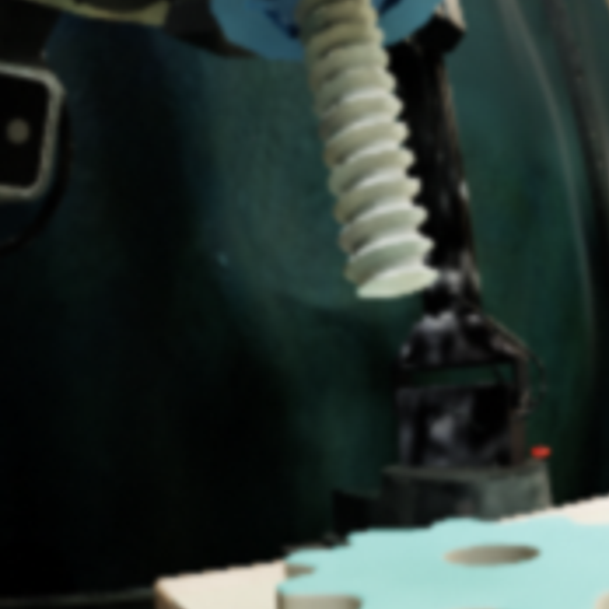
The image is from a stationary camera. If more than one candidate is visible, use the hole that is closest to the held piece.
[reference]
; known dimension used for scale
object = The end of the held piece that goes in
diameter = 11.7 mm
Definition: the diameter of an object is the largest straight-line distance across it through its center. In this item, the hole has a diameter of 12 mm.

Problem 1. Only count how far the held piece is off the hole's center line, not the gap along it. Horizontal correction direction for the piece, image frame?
right
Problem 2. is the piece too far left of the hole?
yes
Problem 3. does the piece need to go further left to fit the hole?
no
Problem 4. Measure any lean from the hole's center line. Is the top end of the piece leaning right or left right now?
Left
